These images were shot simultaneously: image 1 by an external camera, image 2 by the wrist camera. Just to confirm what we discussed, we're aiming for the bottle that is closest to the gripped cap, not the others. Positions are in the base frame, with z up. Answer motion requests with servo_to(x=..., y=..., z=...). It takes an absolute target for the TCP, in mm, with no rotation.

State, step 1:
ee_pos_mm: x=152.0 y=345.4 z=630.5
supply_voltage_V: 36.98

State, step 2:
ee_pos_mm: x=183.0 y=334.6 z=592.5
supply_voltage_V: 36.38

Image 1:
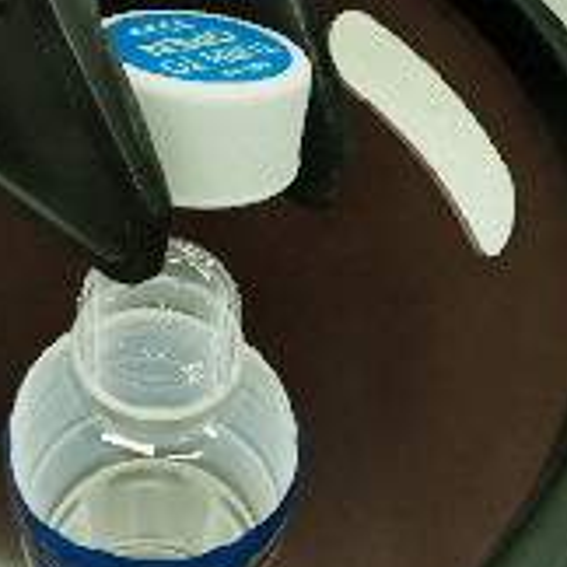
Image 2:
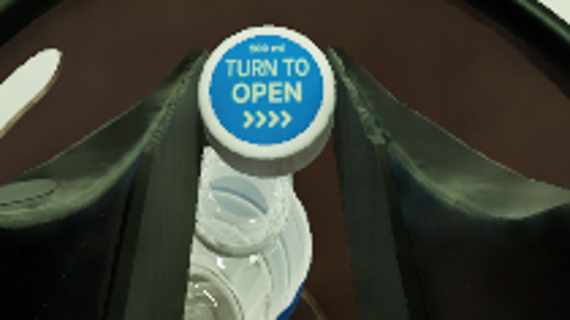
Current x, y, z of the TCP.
x=183.0 y=334.6 z=592.5
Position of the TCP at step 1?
x=152.0 y=345.4 z=630.5
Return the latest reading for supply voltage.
36.38 V
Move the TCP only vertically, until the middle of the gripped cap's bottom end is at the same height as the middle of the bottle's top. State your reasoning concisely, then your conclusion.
Now at x=183.0 y=334.6 z=592.5
Move by x=0.0 y=0.0 z=-32.7
x: 183.0 + 0.0 = 183.0
y: 334.6 + 0.0 = 334.6
z: 592.5 - 32.7 = 559.8
Answer: servo_to(x=183.0, y=334.6, z=559.8)
